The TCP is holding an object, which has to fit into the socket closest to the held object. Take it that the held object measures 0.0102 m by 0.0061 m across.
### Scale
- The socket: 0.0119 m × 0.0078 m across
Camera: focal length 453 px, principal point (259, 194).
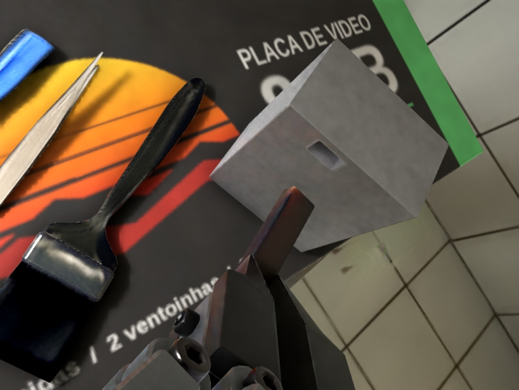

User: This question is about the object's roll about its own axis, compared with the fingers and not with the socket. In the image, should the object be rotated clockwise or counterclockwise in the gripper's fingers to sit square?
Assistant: counterclockwise
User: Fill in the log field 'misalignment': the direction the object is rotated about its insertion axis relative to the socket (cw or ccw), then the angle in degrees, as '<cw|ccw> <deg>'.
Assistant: cw 9.3
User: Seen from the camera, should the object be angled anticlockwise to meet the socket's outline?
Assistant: Yes
